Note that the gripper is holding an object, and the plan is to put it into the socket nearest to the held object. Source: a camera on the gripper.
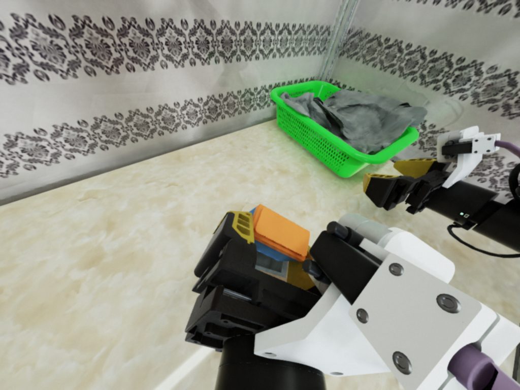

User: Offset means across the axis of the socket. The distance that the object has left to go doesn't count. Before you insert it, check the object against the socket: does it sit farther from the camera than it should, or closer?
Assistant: Farther
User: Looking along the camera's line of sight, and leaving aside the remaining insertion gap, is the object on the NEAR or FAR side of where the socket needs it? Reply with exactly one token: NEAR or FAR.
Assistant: FAR
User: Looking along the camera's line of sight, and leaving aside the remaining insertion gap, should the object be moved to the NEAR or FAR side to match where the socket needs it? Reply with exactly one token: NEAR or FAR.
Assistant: NEAR
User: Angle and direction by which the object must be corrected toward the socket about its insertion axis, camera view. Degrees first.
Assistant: 6° counterclockwise
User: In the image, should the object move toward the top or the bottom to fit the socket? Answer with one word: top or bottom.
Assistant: bottom
